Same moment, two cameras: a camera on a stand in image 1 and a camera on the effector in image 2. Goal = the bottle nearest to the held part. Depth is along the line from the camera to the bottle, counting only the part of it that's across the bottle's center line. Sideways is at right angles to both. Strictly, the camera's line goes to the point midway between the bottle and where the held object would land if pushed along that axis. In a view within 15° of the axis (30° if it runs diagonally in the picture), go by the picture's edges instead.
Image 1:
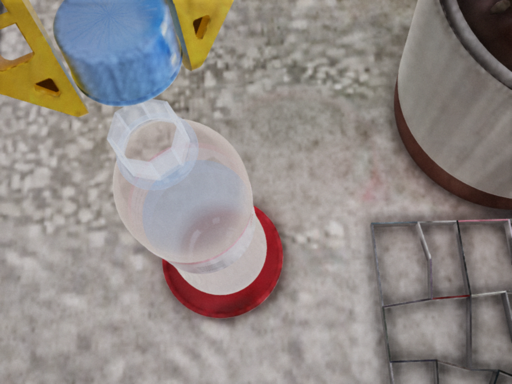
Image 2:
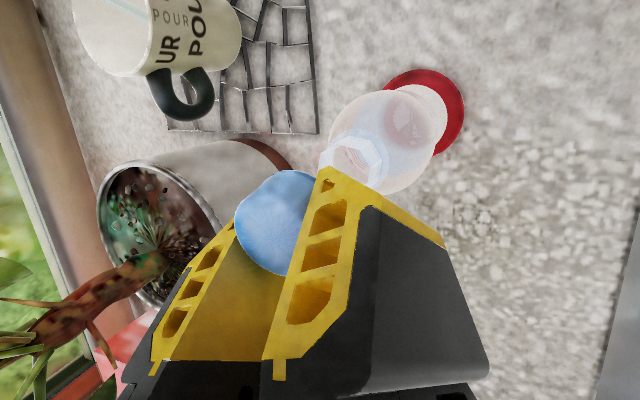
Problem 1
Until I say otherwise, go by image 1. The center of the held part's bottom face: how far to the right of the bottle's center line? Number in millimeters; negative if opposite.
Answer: 7
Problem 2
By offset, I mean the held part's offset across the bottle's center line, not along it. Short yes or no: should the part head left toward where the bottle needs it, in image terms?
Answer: Yes
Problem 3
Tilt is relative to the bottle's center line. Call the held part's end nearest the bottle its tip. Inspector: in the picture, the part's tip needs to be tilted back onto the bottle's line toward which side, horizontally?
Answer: Right
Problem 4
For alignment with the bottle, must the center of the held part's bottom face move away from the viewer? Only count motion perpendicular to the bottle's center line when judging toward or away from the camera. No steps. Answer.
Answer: No
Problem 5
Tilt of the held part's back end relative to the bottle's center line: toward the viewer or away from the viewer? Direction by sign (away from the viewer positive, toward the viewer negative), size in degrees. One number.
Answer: 7
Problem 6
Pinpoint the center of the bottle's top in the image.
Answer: x=144, y=130
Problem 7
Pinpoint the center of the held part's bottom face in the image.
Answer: x=128, y=62
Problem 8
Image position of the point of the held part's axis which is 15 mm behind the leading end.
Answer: x=113, y=25
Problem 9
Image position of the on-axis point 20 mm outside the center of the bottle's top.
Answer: x=127, y=104
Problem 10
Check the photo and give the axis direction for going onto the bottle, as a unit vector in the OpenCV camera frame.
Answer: [0.07, 0.31, 0.95]
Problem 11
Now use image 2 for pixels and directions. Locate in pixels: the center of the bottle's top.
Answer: x=344, y=171
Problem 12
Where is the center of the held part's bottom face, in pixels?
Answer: x=300, y=210
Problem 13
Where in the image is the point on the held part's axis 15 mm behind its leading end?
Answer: x=279, y=233
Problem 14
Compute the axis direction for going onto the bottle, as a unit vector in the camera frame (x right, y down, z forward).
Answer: [0.40, -0.32, 0.86]
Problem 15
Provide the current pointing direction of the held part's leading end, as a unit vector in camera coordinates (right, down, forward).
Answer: [0.40, -0.47, 0.79]
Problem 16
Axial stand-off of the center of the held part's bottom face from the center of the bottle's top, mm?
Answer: 35 mm
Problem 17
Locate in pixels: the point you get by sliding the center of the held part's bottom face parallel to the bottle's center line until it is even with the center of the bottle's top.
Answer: x=334, y=183
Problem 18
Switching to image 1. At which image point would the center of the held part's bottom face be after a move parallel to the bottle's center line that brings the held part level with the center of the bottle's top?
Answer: x=157, y=115
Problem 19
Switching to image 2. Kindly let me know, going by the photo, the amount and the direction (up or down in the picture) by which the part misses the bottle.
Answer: Down, 6 mm
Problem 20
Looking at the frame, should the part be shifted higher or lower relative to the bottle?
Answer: Higher
